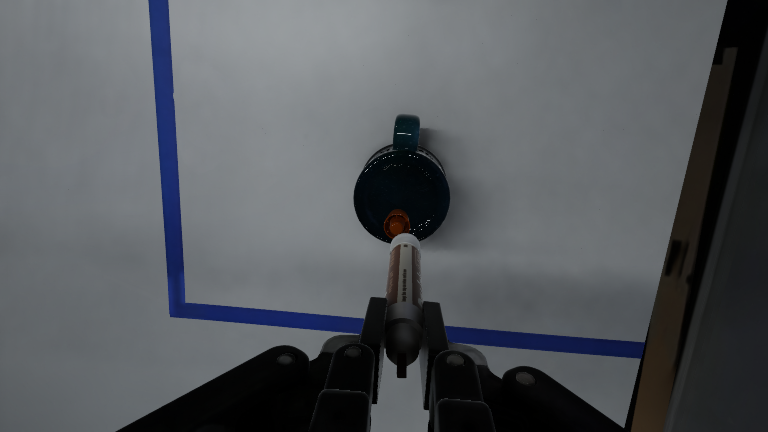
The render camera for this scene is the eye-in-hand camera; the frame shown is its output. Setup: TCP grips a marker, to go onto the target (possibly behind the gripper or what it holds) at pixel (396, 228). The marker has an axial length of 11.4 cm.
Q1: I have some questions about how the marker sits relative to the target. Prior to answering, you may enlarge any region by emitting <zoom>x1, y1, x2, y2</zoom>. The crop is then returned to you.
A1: <zoom>350, 200, 450, 300</zoom>
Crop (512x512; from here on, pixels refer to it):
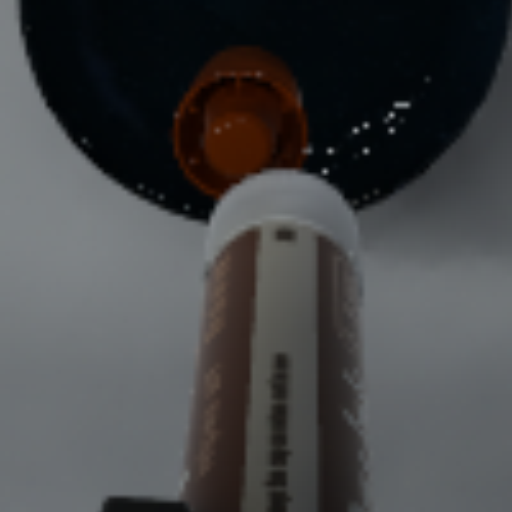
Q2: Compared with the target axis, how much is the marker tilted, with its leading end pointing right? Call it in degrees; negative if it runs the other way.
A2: 0.0
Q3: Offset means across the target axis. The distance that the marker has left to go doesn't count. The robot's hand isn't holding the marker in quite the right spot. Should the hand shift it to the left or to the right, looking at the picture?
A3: It should shift it to the left.
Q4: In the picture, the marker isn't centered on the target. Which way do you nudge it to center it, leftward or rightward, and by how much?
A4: Leftward, 6.2 mm
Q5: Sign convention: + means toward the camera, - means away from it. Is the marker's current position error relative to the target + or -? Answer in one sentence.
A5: The error is -.
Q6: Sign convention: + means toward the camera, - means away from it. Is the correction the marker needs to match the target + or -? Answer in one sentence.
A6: The correction is +.
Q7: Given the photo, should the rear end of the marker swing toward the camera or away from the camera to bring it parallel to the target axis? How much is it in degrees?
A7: toward, 3.7 degrees
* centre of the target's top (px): [239, 148]
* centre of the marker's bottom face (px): [283, 239]
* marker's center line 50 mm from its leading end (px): [278, 435]
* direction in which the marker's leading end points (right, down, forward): [0.06, -0.29, 0.95]
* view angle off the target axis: 15.3 degrees
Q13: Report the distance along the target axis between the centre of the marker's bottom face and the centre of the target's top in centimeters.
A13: Can't tell exactly from this far: probably 0.10 to 2.80 cm. A closer look would settle it.
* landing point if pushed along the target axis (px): [284, 184]
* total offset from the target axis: 0.77 cm
